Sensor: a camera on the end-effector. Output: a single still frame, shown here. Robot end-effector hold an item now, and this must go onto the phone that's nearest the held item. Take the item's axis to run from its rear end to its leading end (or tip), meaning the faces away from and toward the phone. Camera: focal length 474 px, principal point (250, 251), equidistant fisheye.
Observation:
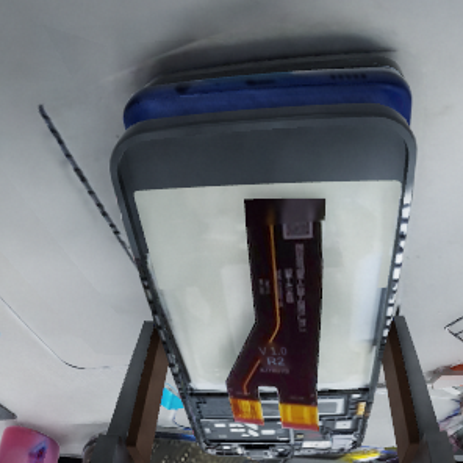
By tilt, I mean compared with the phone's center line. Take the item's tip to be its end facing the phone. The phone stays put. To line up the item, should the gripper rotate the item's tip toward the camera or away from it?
Rotate the tip 4.3° toward the camera.
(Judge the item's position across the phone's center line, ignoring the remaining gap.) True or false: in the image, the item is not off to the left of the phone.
False
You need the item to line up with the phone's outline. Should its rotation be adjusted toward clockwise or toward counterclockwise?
It should be adjusted toward counterclockwise.
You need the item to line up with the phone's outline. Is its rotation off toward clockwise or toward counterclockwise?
It's off toward clockwise.
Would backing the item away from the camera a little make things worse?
Yes
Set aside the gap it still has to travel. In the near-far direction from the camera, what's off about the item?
It's too far from the camera.
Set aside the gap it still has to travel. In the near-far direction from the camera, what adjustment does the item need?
Move it nearer the camera.
